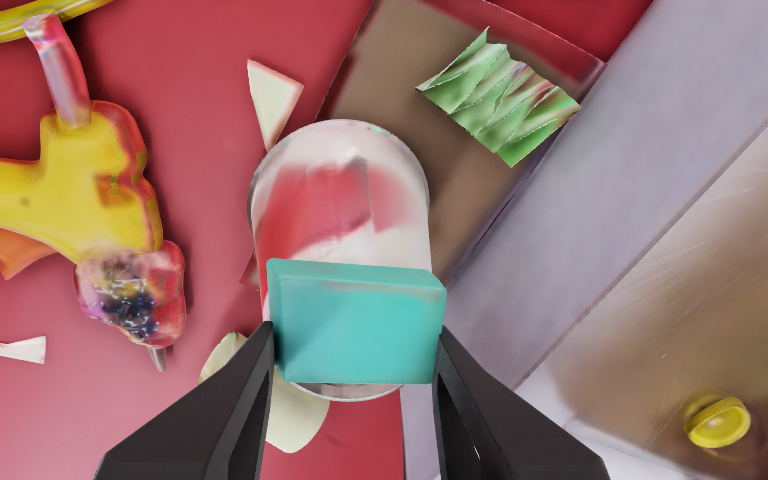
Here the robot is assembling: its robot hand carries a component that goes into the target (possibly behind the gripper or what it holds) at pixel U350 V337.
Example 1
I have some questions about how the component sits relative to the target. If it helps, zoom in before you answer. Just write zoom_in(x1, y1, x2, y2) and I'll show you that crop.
zoom_in(140, 110, 470, 440)
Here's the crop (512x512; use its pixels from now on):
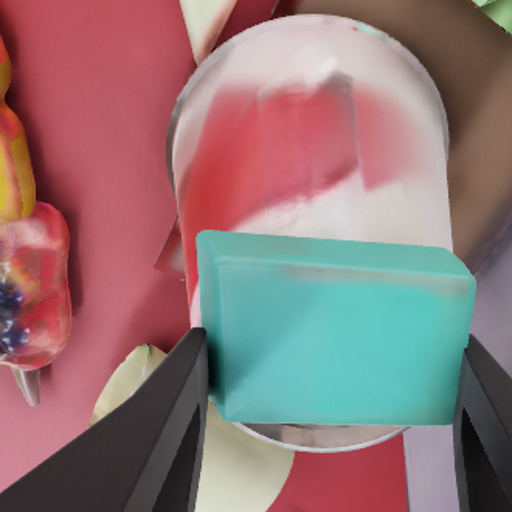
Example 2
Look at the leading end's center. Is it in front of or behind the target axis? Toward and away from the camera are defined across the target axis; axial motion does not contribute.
In front
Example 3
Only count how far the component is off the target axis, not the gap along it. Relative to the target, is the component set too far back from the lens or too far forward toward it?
Too far forward toward the lens, 11.7 mm.
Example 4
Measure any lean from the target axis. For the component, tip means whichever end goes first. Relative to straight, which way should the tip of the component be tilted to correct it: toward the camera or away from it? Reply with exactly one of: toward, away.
away
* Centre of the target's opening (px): (325,353)
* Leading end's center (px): (325,318)
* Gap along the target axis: 3.8 mm
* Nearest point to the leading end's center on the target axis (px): (325,366)
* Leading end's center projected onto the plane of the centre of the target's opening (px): (325,306)
